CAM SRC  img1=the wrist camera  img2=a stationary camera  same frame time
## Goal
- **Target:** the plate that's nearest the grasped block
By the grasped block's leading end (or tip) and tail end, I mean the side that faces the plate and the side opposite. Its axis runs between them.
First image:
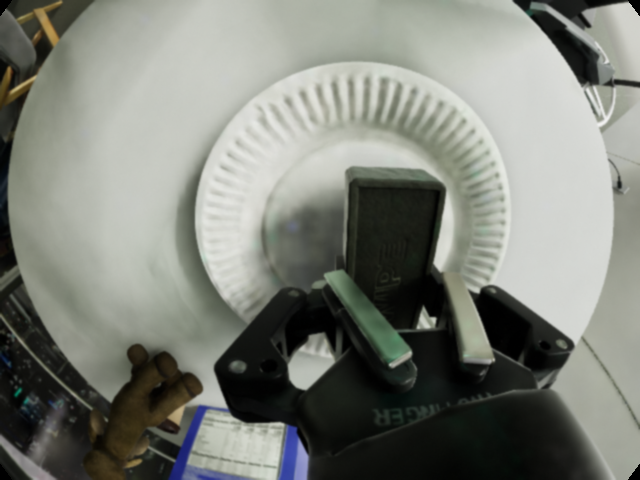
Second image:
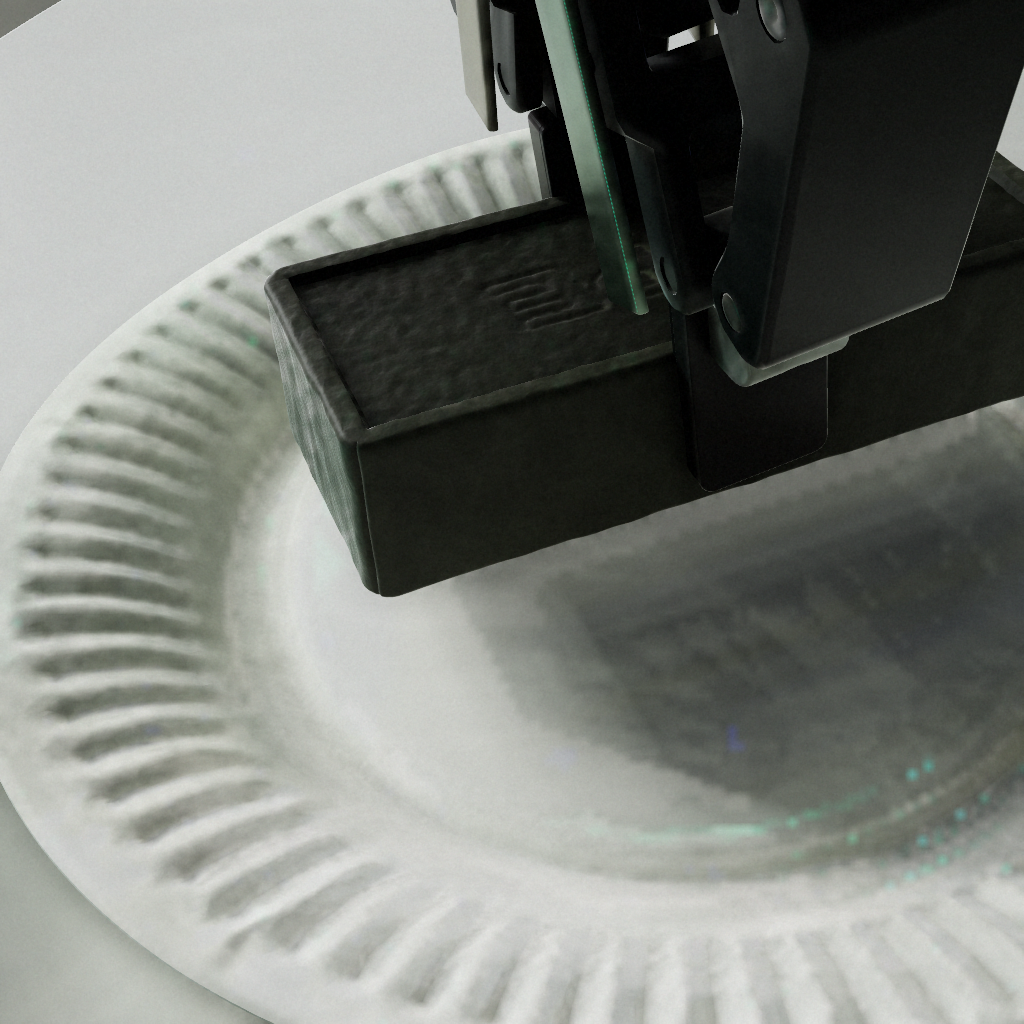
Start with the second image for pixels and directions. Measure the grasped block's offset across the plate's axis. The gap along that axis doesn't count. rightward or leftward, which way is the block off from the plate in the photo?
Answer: rightward
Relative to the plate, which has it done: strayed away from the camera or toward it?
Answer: away
